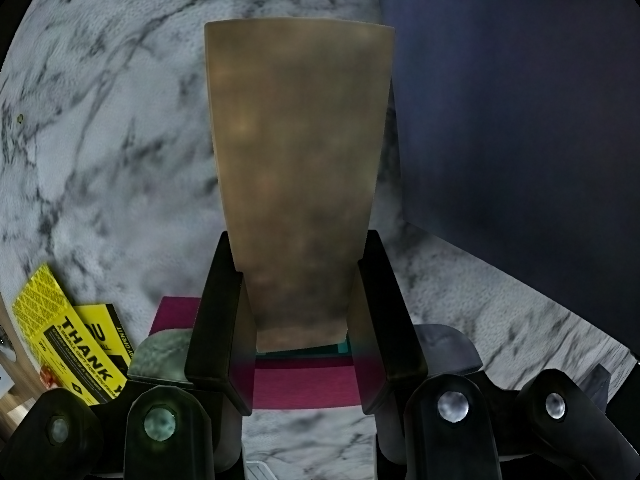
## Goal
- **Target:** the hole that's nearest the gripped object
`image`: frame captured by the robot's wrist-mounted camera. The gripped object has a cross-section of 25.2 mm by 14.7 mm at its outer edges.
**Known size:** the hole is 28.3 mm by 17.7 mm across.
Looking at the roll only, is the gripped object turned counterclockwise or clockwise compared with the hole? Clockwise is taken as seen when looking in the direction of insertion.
Counterclockwise
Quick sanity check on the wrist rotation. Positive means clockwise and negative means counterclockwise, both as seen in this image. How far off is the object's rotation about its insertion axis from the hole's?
-7°
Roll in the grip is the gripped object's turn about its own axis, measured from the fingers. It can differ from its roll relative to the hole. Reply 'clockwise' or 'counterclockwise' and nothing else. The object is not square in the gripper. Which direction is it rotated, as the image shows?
counterclockwise
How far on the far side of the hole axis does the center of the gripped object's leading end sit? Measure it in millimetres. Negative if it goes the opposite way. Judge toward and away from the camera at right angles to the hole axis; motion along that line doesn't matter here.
-1.7
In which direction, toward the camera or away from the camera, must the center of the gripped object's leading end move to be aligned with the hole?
Away
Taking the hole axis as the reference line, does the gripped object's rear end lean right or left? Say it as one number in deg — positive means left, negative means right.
-1
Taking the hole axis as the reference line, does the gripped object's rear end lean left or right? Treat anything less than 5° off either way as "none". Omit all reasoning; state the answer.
none
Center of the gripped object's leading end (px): [298, 328]
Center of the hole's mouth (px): [300, 330]
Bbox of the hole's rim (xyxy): [253, 306, 348, 355]
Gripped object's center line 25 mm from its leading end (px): [296, 270]
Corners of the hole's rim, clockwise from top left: [257, 308], [341, 306], [348, 352], [253, 355]
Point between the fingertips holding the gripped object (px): [299, 259]
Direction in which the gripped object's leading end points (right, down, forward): [-0.04, 0.78, 0.63]
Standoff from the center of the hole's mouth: 3.9 mm
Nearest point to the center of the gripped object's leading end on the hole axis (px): [299, 323]
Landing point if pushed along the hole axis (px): [298, 335]
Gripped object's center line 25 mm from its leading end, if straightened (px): [294, 269]
